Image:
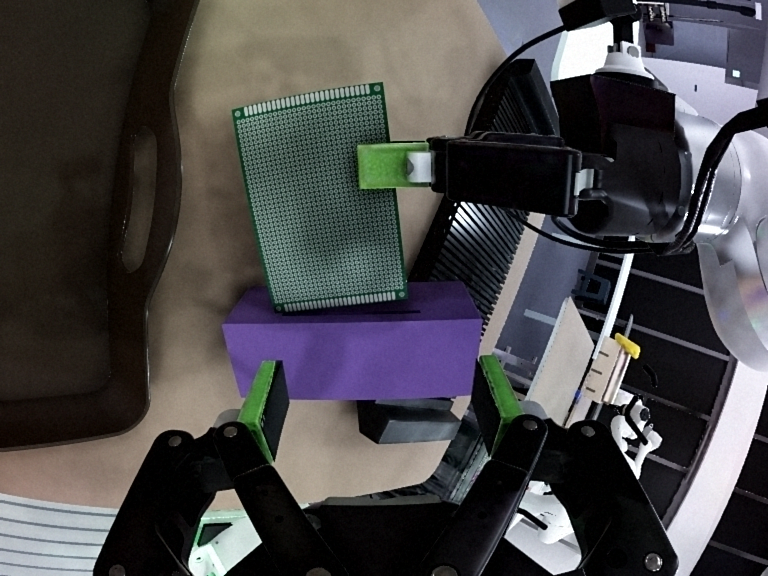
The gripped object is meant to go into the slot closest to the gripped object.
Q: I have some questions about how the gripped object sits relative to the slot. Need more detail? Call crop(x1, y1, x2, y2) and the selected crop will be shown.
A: crop(200, 40, 500, 340)
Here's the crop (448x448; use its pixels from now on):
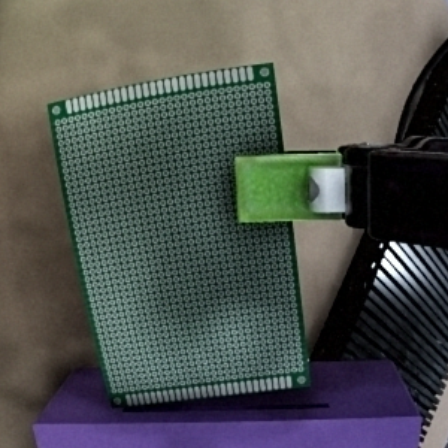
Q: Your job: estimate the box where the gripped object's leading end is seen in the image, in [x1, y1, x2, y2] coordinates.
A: [112, 384, 310, 408]
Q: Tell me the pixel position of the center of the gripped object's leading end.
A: [208, 397]
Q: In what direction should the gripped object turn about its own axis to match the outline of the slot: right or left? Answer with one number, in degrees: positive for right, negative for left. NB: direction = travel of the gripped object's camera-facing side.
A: 0
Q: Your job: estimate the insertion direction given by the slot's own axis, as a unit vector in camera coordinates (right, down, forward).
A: [0.02, 0.92, 0.40]
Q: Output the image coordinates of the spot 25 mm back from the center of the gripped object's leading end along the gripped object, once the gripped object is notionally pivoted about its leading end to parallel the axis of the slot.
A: [204, 337]
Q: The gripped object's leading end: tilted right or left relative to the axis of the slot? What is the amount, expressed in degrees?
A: 6° right
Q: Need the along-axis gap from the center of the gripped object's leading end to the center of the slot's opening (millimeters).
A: 4.5
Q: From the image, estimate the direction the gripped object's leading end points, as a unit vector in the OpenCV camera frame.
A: [0.12, 0.91, 0.40]
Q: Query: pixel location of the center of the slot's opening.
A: [224, 408]
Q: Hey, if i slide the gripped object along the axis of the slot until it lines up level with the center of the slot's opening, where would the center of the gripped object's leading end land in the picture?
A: [209, 407]
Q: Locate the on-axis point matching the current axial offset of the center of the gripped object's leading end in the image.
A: [223, 398]
